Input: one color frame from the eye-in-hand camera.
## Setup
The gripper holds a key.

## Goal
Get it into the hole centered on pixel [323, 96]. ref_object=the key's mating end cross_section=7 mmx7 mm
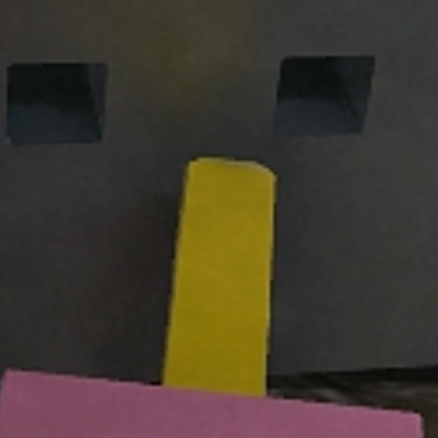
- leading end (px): (227, 183)
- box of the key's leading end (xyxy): [188, 148, 267, 218]
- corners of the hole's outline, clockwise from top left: (281, 57), (376, 55), (362, 134), (270, 137)
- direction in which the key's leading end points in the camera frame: [0.04, -0.63, 0.78]
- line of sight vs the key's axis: 33 degrees
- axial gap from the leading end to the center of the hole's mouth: 5.9 mm
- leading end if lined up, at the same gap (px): (339, 140)
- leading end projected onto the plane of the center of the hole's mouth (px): (214, 139)

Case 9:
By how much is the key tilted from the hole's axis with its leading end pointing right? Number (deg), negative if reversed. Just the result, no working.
11

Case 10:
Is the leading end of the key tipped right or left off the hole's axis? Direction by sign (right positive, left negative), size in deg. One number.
11

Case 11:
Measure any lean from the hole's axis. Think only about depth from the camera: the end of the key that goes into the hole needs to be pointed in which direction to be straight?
Toward the camera

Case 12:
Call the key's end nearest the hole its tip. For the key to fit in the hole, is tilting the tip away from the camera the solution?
No

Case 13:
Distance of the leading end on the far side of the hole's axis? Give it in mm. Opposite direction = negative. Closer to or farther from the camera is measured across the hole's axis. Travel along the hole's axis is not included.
0.5

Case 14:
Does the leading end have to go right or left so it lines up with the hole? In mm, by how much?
right, 9.5 mm
